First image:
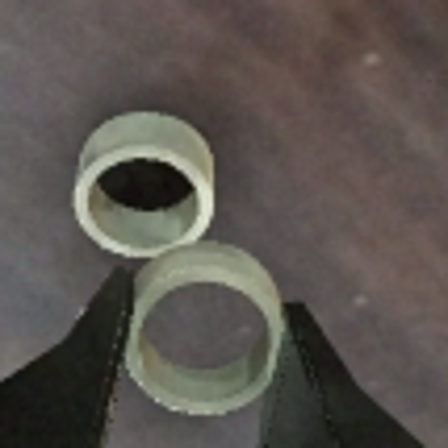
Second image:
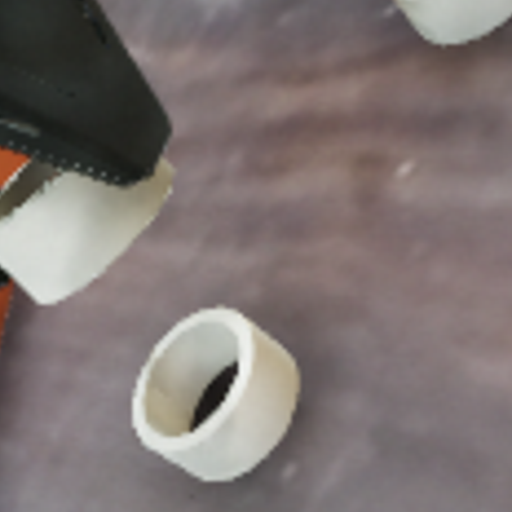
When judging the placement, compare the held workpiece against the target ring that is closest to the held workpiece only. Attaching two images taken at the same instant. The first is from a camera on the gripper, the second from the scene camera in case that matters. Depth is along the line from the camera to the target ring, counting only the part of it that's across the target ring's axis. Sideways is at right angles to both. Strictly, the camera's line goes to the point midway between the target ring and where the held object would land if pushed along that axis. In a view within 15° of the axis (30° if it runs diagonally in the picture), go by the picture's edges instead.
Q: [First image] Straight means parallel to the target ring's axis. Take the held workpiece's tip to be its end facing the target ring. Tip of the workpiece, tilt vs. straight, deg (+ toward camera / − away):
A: -18°

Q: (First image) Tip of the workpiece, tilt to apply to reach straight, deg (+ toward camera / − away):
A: 18°

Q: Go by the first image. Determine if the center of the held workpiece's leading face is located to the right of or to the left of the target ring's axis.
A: right

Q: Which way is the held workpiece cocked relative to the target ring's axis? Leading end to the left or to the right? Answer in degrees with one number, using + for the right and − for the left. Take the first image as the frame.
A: -1
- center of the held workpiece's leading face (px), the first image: (203, 313)
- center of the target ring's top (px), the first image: (143, 204)
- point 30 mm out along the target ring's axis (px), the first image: (132, 334)
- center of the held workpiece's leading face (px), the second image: (105, 235)
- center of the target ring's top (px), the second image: (190, 378)
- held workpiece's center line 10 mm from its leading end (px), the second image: (42, 168)
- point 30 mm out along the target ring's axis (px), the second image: (16, 260)
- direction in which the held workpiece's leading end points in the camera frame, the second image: [0.64, 0.61, 0.46]
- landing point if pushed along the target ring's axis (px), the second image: (244, 340)
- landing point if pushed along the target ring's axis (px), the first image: (205, 206)

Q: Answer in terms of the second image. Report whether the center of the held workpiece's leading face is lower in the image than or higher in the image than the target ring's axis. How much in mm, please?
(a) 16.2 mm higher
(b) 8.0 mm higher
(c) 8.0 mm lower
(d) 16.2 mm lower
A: b

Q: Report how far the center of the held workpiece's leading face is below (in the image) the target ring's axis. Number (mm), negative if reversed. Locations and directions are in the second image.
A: -8.0
